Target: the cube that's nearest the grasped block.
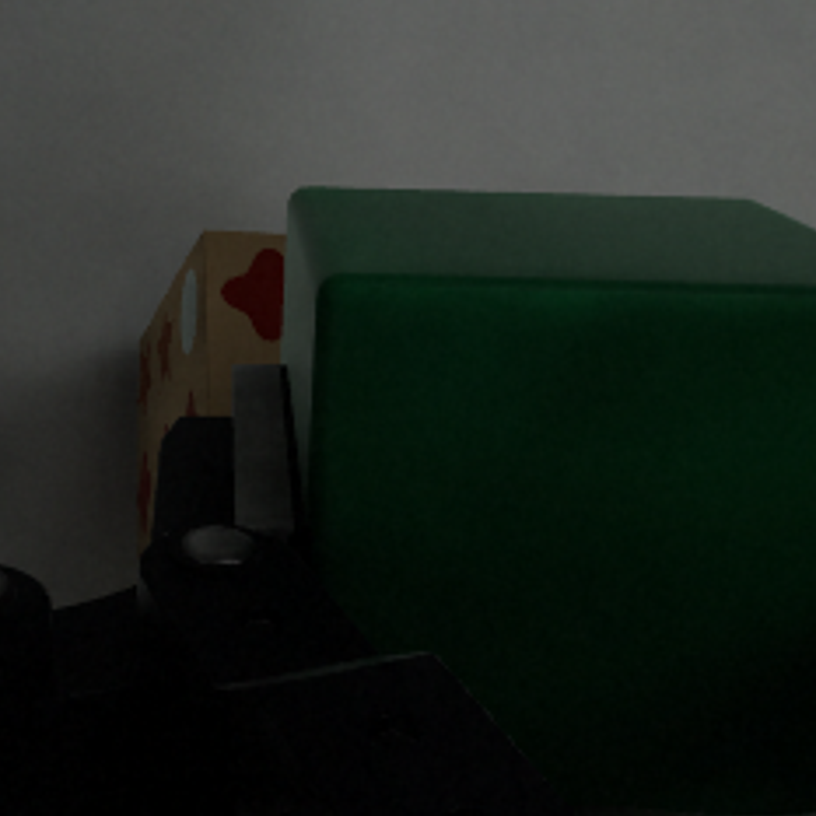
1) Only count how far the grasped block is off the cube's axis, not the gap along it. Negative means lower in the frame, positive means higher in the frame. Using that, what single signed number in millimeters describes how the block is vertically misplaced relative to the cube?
-5.5 mm

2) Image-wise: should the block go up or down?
Up

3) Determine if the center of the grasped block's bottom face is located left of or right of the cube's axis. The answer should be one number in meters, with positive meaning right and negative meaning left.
-0.0005

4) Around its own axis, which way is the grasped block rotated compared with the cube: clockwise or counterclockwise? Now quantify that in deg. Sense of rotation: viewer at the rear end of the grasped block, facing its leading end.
1° counterclockwise

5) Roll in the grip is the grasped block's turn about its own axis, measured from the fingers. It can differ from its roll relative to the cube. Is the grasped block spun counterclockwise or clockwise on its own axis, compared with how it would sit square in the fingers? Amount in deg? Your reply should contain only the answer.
1° clockwise

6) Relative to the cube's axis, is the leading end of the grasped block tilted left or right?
right

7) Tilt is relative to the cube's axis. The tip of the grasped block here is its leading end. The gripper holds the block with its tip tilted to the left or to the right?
The tip is tilted to the right.

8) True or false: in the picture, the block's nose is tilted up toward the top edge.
True

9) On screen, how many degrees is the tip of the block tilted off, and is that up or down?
30°, up
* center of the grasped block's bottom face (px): (505, 416)
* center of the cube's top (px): (409, 432)
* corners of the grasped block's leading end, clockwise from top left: (288, 184), (758, 196), (705, 631), (270, 619)
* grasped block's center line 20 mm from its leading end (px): (541, 474)
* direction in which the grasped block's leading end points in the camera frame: [0.00, -0.28, 0.96]
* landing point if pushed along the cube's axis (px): (407, 474)
